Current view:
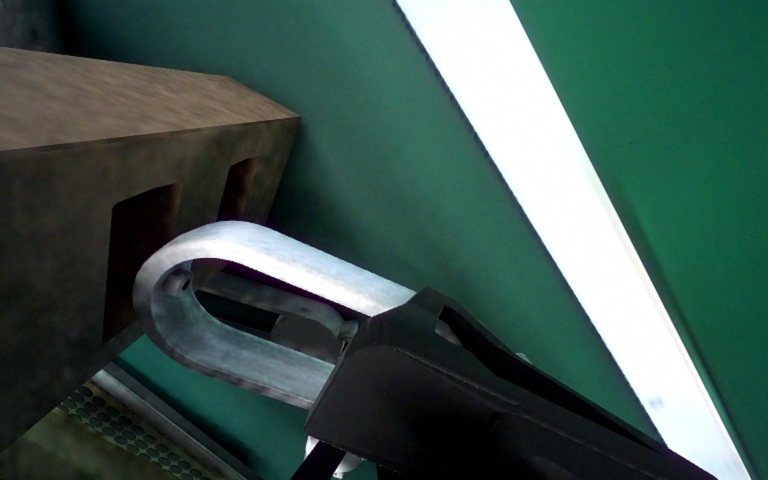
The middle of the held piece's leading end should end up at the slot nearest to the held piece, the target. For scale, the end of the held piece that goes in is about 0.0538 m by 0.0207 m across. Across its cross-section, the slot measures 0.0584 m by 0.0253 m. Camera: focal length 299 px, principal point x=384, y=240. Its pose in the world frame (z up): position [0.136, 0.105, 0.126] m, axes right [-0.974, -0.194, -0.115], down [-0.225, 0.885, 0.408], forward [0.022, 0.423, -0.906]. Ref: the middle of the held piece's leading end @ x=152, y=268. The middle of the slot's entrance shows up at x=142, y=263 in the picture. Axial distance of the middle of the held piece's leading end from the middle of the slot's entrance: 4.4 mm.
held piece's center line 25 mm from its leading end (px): x=226, y=297
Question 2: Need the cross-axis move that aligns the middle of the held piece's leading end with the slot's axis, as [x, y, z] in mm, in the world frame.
[0.4, 1.3, -1.3]
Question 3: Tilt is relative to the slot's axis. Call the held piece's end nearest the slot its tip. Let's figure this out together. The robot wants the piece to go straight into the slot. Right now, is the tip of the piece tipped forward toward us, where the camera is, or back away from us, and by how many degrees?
Forward toward us, 3.8 degrees.
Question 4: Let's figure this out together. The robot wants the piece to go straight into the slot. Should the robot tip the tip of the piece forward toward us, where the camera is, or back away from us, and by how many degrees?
Back away from us, 3.8 degrees.
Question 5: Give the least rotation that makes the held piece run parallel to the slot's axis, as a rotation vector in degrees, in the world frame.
[1, 5, 0]
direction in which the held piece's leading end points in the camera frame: [-0.89, -0.41, -0.18]
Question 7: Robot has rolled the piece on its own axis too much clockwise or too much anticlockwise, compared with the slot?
clockwise
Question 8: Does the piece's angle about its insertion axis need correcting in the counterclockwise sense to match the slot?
Yes.
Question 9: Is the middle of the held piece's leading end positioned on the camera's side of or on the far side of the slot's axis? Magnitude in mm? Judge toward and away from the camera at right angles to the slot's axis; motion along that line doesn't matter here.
1.9 mm to the camera's side
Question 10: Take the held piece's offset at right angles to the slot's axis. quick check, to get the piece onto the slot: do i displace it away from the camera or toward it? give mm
away from the camera, 1.9 mm
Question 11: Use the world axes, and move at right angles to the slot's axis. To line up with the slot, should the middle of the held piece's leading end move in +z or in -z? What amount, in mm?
1.3 mm -z
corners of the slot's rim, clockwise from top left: x=112, y=201, x=184, y=178, x=160, y=302, x=101, y=347
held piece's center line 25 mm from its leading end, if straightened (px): x=223, y=301
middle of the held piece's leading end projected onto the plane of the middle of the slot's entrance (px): x=139, y=262
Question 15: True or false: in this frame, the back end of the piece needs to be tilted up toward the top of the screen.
False
